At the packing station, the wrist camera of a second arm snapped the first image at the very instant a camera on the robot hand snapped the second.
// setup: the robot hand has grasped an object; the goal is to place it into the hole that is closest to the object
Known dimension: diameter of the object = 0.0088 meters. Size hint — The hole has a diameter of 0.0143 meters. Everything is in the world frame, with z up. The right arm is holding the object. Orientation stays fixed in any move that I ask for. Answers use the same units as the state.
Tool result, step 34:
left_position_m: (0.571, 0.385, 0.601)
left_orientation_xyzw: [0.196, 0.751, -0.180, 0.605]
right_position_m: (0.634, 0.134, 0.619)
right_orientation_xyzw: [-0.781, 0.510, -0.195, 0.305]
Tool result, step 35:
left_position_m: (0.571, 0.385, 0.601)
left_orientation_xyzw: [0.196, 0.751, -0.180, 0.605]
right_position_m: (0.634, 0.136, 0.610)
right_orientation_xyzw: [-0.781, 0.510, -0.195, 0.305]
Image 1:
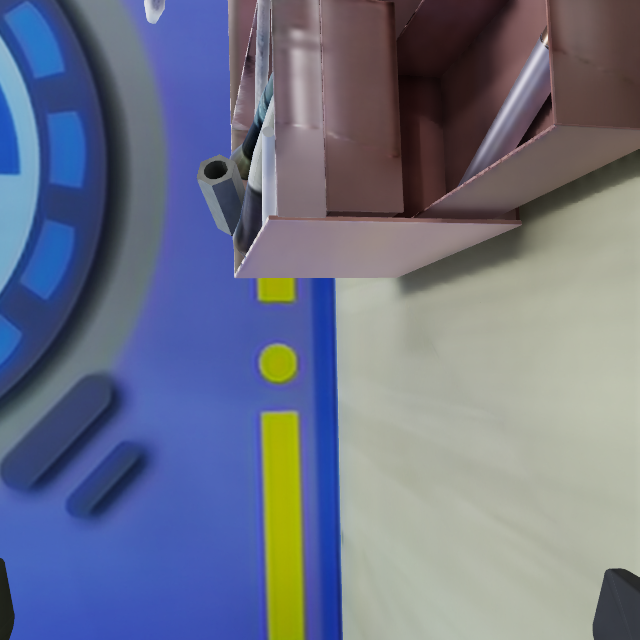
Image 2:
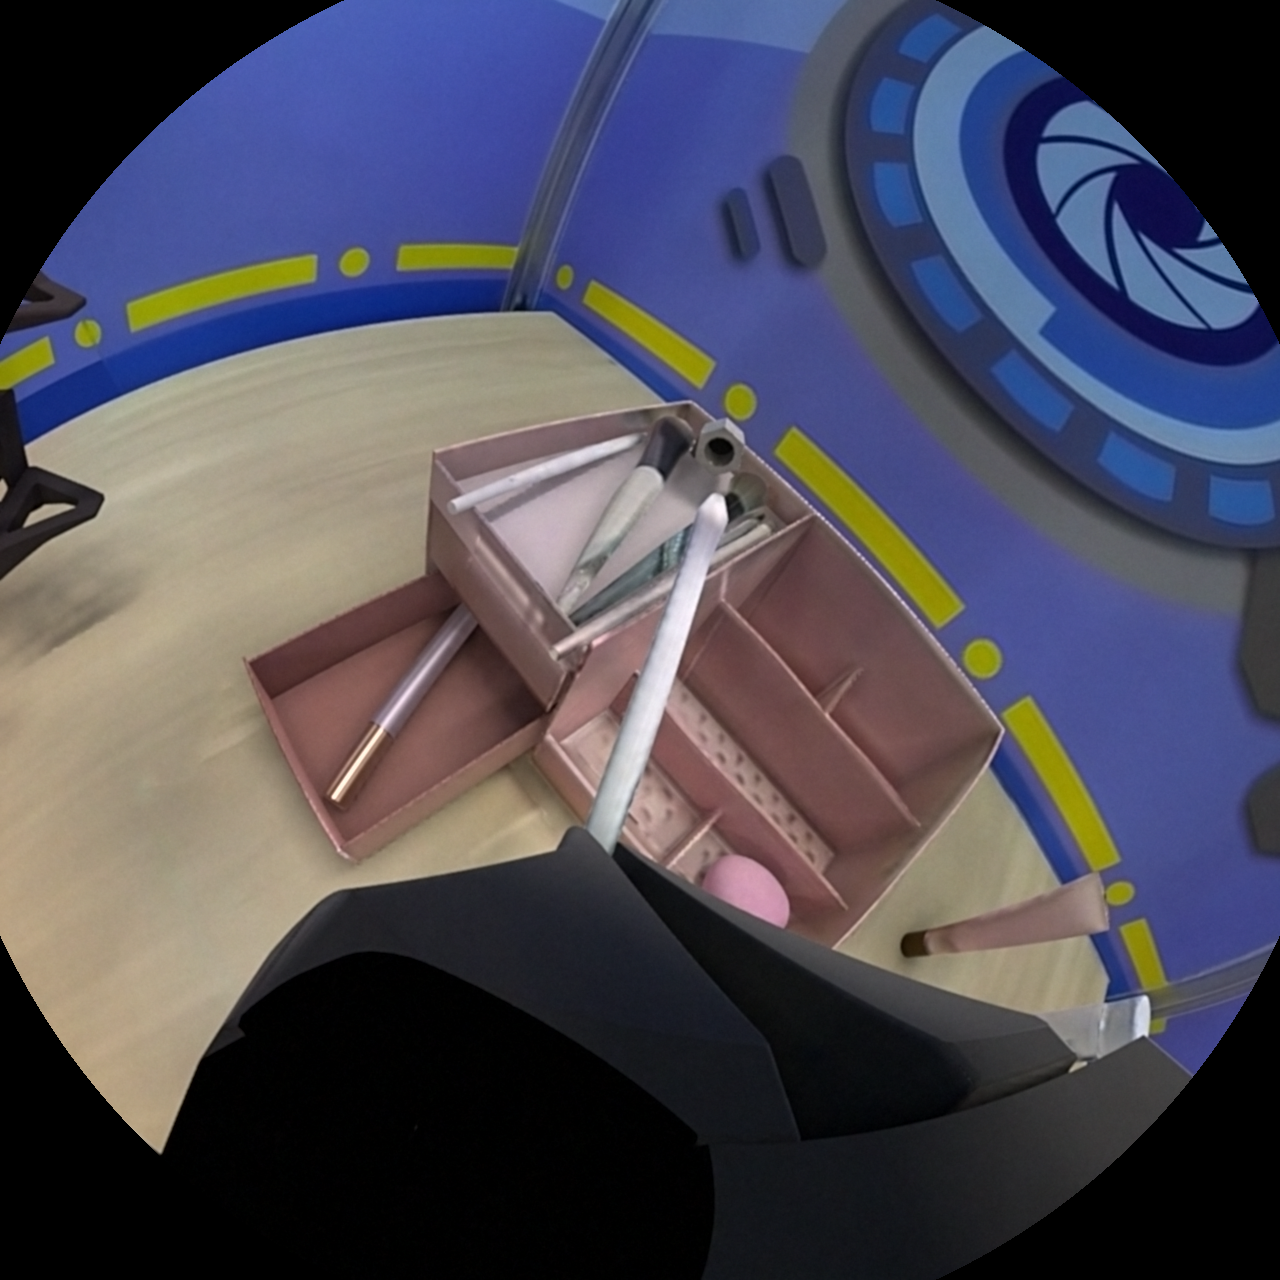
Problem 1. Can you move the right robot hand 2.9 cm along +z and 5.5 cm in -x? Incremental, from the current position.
(-0.055, 0.000, 0.029)
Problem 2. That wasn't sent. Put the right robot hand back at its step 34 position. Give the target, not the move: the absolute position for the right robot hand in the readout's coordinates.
(0.634, 0.134, 0.619)
